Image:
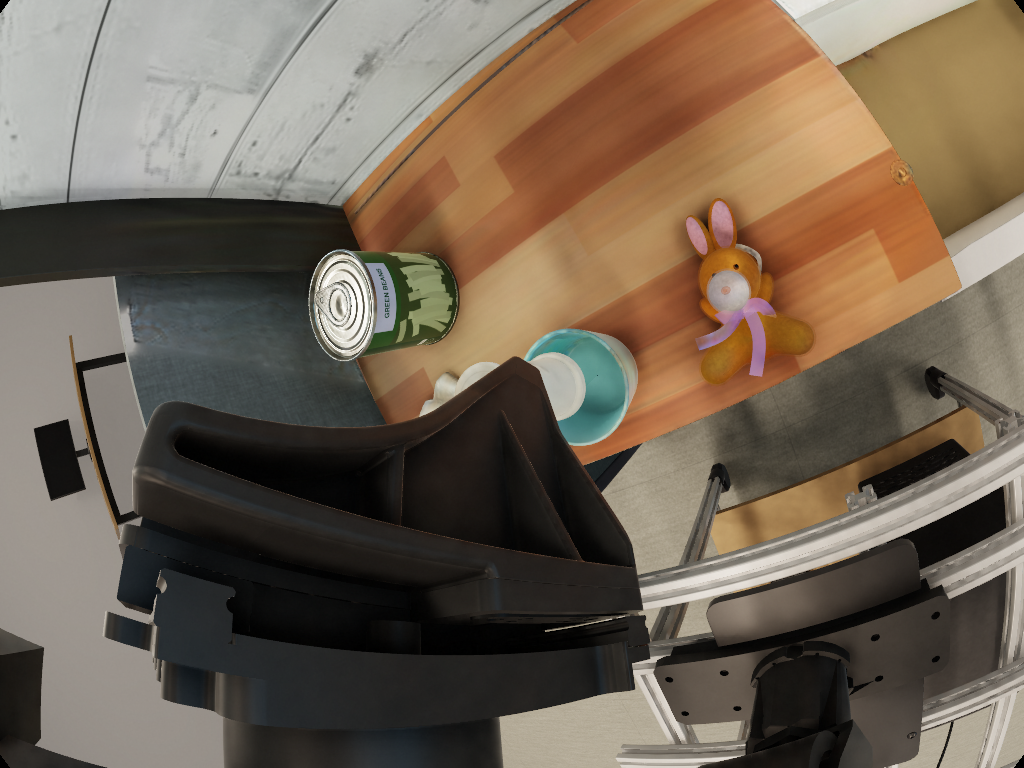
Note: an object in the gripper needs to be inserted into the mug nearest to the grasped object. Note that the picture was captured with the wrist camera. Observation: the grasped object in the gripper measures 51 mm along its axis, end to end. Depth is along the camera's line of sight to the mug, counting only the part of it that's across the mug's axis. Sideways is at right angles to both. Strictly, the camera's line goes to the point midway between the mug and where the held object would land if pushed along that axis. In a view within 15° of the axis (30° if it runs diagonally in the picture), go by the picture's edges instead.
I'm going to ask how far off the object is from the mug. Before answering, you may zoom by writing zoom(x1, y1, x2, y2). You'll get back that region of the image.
zoom(470, 220, 720, 470)
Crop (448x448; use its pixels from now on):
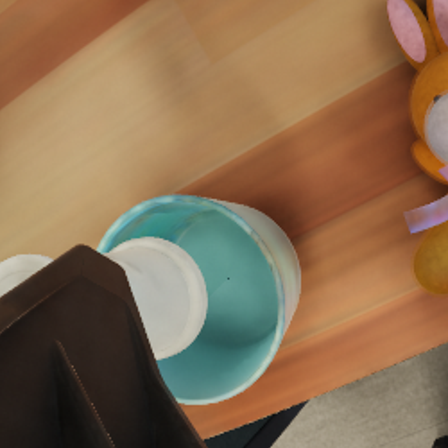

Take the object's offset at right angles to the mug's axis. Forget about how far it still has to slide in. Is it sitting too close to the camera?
Yes

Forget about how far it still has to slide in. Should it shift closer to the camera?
No

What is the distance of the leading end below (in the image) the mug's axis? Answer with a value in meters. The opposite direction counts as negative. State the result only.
-0.004

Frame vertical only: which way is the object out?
Toward the top
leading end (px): (153, 297)
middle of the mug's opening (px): (180, 302)
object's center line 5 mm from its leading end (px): (143, 300)
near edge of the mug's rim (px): (266, 260)
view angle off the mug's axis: 27°
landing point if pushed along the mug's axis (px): (190, 280)
